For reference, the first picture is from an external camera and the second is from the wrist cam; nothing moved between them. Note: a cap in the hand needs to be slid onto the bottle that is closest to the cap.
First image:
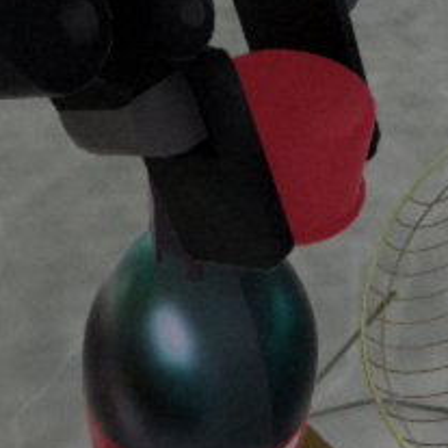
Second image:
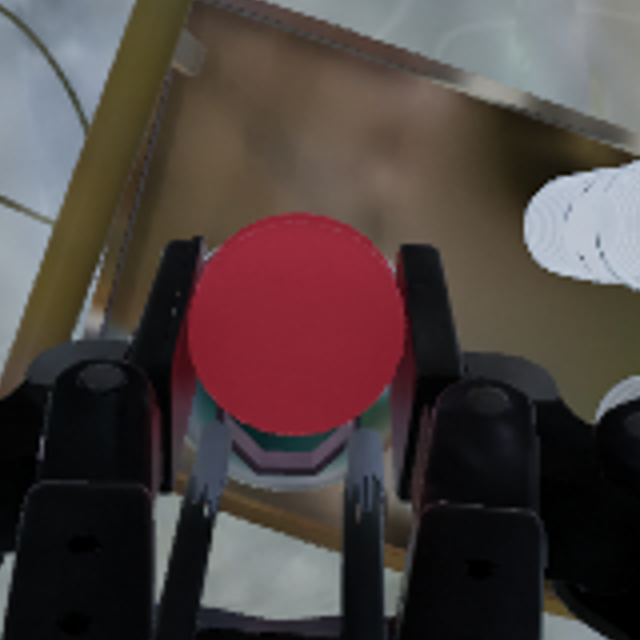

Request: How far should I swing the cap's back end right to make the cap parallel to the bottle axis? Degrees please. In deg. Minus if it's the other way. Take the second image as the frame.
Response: -1
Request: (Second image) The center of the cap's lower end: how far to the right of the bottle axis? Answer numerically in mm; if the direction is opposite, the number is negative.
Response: 1.2
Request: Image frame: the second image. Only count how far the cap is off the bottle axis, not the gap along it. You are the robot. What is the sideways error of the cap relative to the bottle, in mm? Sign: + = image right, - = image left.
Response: +1.2 mm
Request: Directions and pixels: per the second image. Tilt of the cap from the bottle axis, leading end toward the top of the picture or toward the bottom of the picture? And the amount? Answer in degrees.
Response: 0 deg
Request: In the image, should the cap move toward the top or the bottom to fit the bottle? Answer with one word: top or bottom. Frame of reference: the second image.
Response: bottom
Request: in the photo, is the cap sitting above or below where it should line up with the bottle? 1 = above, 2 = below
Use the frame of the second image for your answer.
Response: 1
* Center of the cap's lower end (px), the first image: [278, 184]
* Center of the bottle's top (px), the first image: [209, 179]
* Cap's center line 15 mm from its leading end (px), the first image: [287, 121]
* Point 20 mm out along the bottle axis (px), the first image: [212, 98]
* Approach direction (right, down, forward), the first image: [-0.09, 0.72, 0.69]
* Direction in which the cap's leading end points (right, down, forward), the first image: [-0.09, 0.71, 0.70]
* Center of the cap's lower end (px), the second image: [297, 316]
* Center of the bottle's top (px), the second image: [289, 406]
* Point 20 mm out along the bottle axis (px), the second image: [286, 432]
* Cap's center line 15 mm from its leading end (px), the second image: [296, 326]
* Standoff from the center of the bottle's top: 7.6 mm
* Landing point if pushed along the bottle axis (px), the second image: [297, 312]
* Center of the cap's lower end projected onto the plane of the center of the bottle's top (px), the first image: [274, 213]
